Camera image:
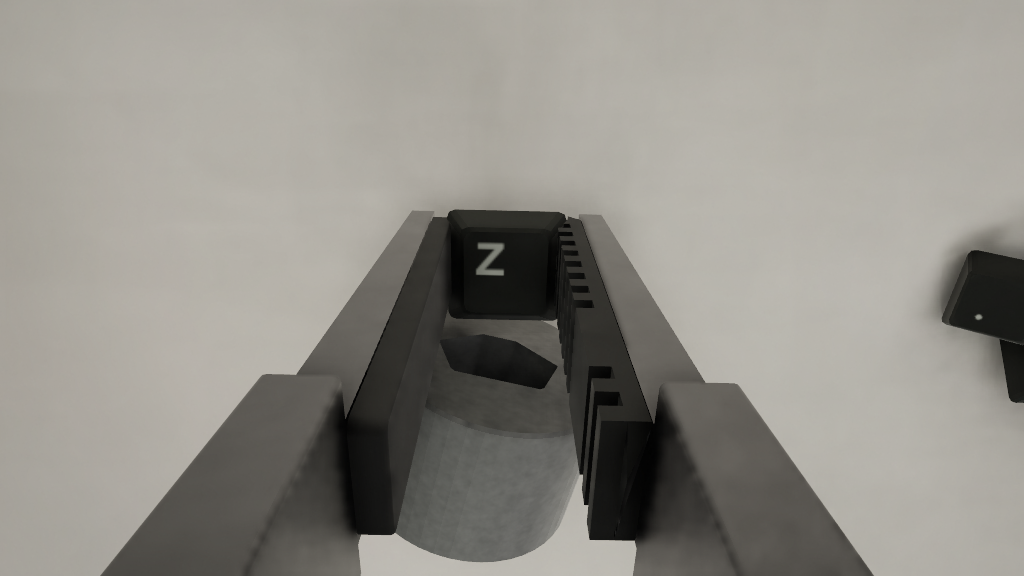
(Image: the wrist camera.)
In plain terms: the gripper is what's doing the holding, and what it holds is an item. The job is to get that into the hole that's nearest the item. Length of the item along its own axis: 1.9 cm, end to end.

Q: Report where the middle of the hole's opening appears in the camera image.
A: [498, 357]
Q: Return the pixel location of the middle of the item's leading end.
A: [504, 323]
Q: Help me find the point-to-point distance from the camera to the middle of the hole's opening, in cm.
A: 9.4 cm
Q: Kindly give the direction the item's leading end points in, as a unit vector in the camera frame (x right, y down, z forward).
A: [-0.02, 0.92, 0.39]
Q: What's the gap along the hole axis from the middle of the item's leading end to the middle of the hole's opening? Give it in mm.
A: 2.8 mm
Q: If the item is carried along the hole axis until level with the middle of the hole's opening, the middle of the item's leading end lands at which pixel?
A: [500, 337]
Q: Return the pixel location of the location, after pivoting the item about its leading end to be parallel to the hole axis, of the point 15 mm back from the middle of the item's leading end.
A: [528, 239]
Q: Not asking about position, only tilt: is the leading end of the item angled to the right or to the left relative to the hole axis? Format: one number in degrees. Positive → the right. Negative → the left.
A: 13
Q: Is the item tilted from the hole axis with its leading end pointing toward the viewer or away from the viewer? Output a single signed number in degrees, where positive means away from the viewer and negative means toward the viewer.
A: -1
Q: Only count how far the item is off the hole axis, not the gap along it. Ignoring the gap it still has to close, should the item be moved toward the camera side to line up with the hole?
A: Yes
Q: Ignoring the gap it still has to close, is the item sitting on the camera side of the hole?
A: No
